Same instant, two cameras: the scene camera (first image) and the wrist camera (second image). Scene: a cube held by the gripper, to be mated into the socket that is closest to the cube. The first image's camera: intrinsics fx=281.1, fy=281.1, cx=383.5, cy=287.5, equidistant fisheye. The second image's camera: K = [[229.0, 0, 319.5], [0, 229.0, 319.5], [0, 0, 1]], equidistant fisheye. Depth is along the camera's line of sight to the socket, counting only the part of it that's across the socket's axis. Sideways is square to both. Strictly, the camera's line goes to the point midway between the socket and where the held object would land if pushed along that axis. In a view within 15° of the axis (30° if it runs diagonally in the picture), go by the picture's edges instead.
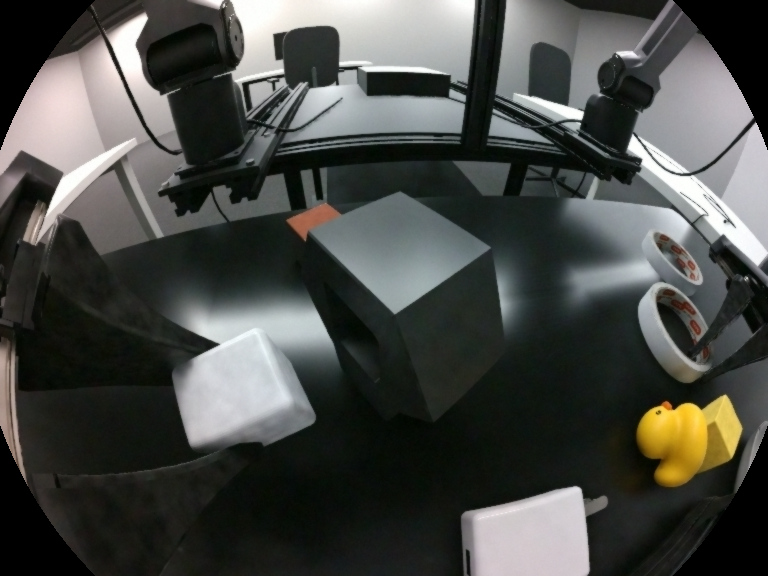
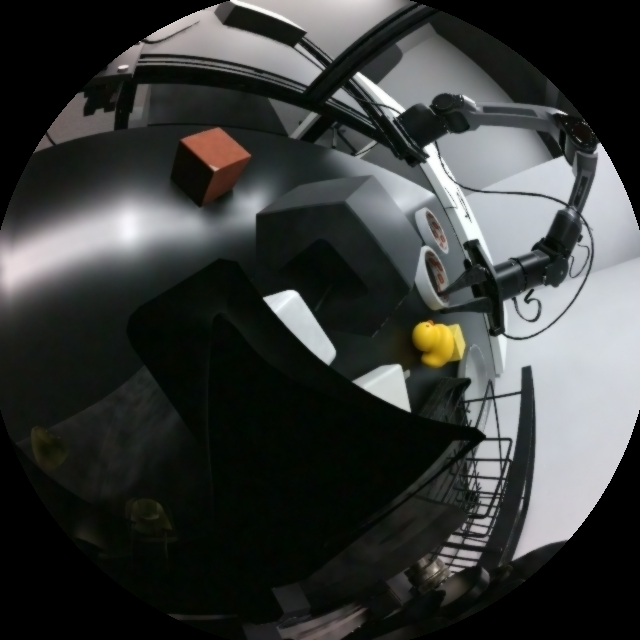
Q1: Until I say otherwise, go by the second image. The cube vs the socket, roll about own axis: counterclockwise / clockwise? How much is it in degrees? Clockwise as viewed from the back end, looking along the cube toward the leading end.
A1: Clockwise, 8.1 deg
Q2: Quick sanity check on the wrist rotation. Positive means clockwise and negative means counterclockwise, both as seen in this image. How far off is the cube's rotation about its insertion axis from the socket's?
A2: 8.1°
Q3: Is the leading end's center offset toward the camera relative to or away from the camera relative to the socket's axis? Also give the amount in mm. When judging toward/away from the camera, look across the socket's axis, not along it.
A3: Away, 0.4 mm
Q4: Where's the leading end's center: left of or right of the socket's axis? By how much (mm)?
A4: Right, 0.2 mm
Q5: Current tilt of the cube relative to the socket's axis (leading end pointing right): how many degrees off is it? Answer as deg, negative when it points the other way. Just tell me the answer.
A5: 9.4
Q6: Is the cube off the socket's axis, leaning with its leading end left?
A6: No
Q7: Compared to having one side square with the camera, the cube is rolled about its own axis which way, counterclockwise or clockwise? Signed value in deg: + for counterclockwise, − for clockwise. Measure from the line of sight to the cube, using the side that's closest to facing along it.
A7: -21.5
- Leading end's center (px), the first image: [292, 378]
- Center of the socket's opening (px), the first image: [352, 337]
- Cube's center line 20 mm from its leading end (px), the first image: [239, 402]
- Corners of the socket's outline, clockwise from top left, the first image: [322, 277], [379, 339], [379, 388], [335, 336]
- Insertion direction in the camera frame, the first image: [0.77, -0.47, 0.42]
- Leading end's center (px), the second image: [291, 323]
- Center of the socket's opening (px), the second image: [319, 280]
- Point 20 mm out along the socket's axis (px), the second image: [296, 314]
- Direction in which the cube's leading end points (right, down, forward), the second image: [0.56, -0.63, 0.54]
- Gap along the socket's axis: 24.3 mm
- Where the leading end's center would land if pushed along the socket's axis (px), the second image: [319, 281]
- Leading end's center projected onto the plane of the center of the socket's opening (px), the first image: [353, 338]
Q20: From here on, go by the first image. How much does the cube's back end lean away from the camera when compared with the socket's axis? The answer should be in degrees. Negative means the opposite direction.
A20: 7.3
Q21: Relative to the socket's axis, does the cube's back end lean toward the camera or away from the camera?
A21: Away
